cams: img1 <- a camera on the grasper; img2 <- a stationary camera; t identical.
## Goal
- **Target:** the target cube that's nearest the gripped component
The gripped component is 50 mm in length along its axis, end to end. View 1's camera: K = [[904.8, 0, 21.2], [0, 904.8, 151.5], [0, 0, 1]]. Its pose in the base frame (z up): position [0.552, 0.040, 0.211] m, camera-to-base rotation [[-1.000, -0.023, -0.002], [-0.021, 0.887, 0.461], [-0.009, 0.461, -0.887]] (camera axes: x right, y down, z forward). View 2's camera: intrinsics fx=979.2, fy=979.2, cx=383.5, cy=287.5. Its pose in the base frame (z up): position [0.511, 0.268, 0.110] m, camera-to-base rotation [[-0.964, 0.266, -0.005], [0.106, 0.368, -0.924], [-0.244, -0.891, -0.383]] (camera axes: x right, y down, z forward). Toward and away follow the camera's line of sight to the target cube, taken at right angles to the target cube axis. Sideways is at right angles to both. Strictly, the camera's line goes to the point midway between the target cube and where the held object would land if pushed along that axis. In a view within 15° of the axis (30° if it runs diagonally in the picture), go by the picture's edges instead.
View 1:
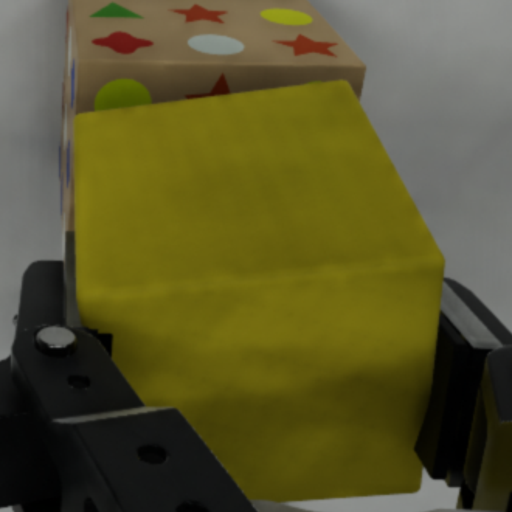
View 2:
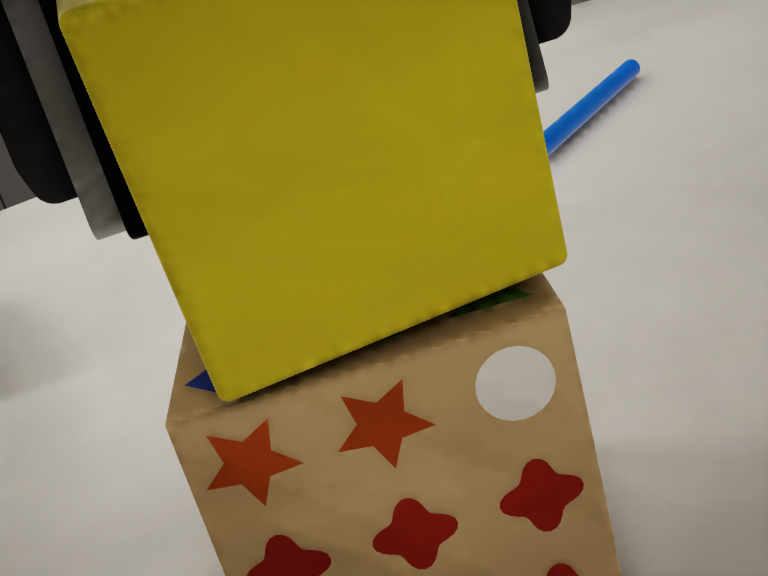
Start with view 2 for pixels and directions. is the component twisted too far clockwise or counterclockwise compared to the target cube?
counterclockwise
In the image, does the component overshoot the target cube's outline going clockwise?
No.
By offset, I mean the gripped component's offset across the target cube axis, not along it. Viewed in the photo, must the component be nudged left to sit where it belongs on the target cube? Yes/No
Yes
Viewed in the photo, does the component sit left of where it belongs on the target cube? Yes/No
No
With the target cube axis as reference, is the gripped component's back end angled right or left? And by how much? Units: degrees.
2° left
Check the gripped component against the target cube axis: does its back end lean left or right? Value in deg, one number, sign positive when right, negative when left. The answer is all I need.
-2
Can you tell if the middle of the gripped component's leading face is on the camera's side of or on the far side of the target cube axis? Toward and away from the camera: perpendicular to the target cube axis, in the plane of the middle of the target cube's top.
Camera's side
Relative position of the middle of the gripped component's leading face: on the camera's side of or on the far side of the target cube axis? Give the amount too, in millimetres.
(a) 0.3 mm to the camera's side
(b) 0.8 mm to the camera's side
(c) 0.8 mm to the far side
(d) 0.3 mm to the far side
b
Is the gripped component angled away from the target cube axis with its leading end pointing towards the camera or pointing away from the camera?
Away
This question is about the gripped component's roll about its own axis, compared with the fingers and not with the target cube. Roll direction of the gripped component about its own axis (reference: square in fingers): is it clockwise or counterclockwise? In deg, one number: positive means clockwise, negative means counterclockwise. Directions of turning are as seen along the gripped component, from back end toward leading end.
-10
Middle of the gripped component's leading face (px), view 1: [214, 203]
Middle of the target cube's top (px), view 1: [208, 190]
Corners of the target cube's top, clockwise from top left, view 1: [78, 60], [372, 67], [321, 303], [65, 297]
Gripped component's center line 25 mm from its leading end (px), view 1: [235, 289]
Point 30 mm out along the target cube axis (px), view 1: [239, 278]
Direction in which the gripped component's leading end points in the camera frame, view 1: [0.04, -0.55, 0.84]
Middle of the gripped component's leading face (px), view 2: [350, 263]
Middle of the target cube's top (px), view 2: [351, 284]
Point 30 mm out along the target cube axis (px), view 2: [296, 94]
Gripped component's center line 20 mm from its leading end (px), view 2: [311, 142]
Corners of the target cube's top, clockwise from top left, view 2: [193, 270], [486, 189], [572, 304], [161, 418]
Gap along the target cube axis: 3.7 mm
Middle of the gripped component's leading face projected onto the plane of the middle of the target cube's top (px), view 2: [356, 285]
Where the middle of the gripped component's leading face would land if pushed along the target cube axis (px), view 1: [211, 193]
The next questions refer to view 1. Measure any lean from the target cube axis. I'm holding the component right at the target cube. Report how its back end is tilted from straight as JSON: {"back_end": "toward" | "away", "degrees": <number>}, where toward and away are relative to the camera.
{"back_end": "away", "degrees": 5}
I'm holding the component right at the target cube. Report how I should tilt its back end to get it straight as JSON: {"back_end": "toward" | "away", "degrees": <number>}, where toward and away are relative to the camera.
{"back_end": "toward", "degrees": 5}
